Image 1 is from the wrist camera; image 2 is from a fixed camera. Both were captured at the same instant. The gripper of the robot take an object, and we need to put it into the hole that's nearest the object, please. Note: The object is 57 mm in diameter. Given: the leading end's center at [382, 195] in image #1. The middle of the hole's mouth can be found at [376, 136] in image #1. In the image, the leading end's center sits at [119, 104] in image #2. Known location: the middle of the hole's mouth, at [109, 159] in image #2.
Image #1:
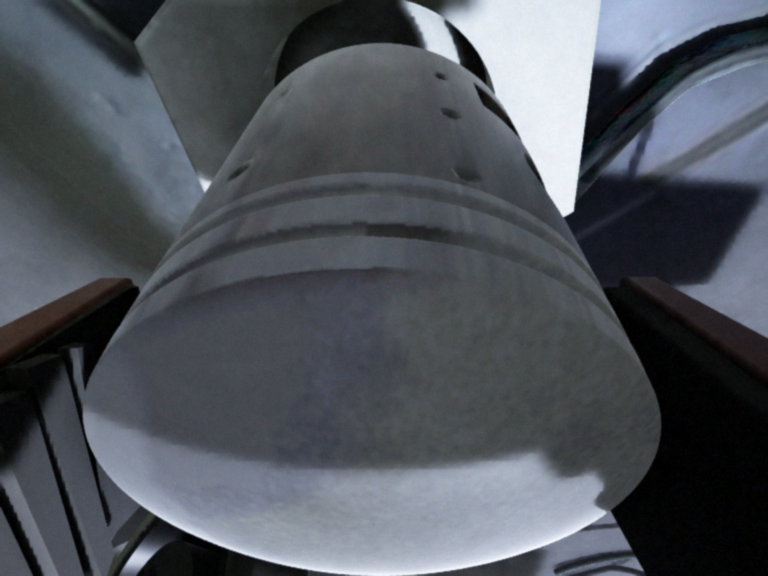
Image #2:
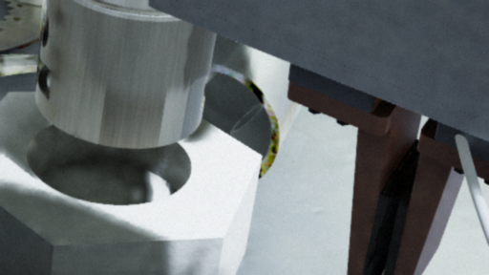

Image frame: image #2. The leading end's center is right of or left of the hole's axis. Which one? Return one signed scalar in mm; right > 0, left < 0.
+1.1

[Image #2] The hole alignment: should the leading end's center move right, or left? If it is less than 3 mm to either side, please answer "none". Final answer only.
none

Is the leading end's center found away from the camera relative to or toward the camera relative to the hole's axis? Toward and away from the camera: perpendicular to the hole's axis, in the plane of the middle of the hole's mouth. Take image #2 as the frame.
toward

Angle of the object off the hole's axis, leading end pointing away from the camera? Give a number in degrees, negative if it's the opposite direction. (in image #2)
0
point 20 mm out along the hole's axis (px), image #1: [372, 175]
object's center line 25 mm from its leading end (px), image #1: [379, 271]
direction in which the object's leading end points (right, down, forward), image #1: [0.02, -0.65, 0.76]
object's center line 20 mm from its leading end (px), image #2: [126, 53]
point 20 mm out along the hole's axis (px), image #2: [115, 110]
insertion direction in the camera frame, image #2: [-0.14, 0.85, 0.50]
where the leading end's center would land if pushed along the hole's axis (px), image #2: [112, 164]
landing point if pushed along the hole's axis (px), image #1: [386, 146]
